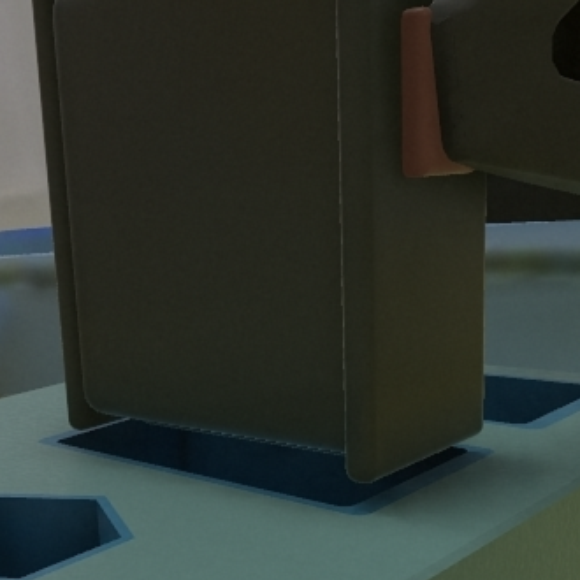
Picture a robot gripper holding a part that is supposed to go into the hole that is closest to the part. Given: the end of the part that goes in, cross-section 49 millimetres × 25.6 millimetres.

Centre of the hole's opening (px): [246, 445]
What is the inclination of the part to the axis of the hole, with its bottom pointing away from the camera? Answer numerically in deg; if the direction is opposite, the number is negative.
-1
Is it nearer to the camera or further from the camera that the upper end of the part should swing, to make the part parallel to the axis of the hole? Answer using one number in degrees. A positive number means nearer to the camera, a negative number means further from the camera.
1
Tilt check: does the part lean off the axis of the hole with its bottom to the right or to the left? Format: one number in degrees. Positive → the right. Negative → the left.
0
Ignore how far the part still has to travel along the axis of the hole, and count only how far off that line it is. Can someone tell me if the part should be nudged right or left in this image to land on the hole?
It should be nudged left.
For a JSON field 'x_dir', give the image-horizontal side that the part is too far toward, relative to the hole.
right
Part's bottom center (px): [260, 440]
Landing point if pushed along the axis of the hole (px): [260, 448]
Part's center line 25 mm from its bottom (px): [252, 246]
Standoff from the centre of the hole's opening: 1.1 mm
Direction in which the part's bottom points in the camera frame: [0.08, 0.97, 0.23]
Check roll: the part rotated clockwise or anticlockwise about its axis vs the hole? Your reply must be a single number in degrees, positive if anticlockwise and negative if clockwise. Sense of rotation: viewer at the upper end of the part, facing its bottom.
1
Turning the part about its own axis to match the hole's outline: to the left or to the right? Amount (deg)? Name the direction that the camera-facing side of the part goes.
1° left
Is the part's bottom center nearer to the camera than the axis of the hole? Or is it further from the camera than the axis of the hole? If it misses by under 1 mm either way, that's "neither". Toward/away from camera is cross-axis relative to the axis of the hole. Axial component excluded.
Nearer
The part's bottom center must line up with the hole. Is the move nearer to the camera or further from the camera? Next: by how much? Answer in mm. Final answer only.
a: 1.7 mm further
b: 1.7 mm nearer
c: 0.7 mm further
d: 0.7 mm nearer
a
